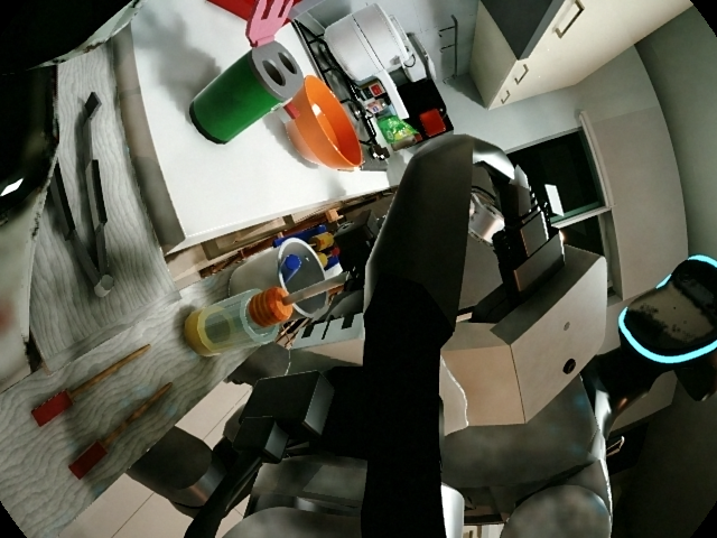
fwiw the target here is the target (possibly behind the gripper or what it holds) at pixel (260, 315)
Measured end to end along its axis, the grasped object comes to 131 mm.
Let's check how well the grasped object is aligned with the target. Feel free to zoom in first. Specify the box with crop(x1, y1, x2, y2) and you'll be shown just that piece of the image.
crop(180, 210, 400, 430)
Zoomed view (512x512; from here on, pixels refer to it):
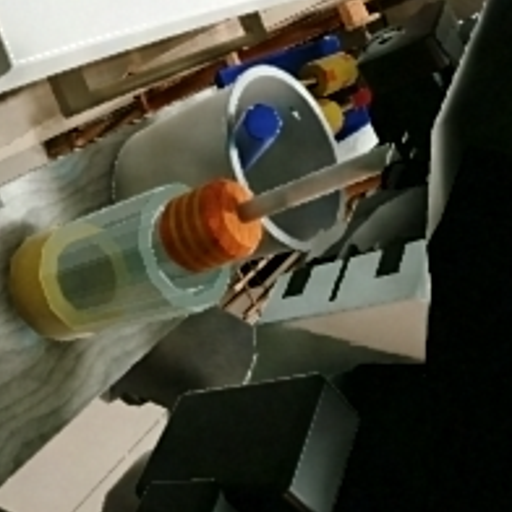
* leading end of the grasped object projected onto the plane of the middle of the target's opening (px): (157, 245)
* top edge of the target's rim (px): (173, 199)
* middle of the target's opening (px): (187, 246)
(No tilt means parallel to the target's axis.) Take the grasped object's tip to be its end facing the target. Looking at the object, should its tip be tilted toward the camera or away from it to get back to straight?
away
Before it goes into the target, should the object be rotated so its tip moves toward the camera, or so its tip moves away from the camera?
It should be rotated so its tip moves away from the camera.
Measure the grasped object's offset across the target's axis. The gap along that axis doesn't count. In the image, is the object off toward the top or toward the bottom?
Top
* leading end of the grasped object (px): (180, 237)
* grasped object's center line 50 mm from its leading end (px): (306, 188)
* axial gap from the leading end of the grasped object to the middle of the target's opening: 11.9 mm
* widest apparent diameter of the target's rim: 97 px
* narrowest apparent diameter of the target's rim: 65 px
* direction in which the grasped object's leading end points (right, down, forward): [-0.89, 0.36, 0.28]
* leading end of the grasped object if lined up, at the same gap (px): (211, 239)
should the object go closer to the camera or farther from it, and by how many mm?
farther from the camera, 14.4 mm
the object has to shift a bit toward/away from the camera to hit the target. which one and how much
away, 14.4 mm
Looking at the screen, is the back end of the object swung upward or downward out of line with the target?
upward
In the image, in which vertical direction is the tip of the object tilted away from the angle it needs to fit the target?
Down
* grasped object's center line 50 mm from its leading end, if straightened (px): (300, 199)
